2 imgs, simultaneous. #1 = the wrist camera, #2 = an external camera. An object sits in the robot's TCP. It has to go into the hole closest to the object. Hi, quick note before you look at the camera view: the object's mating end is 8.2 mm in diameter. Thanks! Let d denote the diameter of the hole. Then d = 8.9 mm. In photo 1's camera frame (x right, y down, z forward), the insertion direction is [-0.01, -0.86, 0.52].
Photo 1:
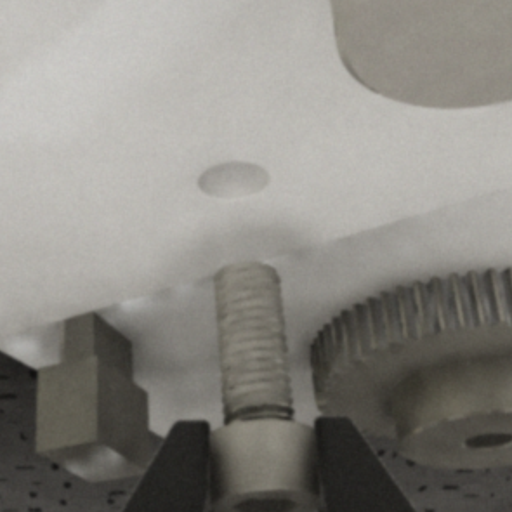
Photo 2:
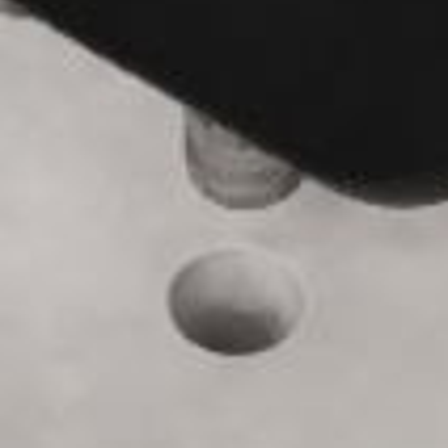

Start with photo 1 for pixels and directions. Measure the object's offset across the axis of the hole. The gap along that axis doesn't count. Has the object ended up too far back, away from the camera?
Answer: Yes

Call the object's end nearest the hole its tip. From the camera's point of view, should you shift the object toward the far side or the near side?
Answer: The near side
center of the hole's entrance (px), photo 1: [234, 182]
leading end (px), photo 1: [246, 276]
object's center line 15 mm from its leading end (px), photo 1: [256, 391]
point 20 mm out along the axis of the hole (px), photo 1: [245, 325]
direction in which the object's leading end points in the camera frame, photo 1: [-0.02, -0.86, 0.51]
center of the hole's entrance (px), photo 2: [236, 299]
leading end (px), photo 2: [246, 162]
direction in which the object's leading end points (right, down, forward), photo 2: [0.01, 0.62, 0.78]
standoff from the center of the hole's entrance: 13 mm
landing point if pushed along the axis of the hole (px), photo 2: [246, 276]
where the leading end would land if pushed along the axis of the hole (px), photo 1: [239, 189]
